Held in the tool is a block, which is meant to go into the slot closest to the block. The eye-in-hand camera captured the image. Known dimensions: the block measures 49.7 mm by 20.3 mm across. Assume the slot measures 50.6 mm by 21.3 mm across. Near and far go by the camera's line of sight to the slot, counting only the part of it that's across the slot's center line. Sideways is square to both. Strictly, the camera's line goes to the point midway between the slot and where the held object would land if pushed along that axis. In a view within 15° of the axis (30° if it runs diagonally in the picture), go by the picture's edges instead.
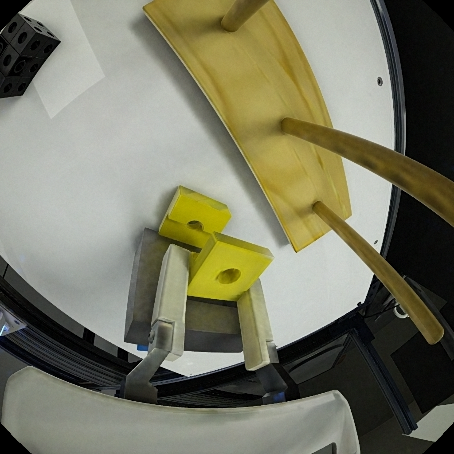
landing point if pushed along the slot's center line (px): (203, 295)
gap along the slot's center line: 8.7 mm
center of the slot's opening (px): (210, 293)

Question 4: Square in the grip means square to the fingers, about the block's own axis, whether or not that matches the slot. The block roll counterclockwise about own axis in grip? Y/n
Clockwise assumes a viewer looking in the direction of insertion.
yes

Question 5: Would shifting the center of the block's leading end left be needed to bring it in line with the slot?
no

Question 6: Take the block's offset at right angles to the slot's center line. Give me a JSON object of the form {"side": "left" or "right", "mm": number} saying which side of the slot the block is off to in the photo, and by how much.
{"side": "left", "mm": 3.3}
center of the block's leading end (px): (208, 288)
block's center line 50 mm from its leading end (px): (243, 241)

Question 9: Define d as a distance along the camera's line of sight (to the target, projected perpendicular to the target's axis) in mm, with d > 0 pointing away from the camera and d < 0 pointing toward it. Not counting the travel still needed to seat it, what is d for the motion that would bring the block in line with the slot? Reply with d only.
6.0

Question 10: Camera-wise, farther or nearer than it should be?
Nearer

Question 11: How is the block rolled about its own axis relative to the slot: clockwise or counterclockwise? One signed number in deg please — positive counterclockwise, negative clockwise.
5

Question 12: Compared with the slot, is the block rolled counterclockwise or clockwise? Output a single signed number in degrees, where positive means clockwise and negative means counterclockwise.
-5
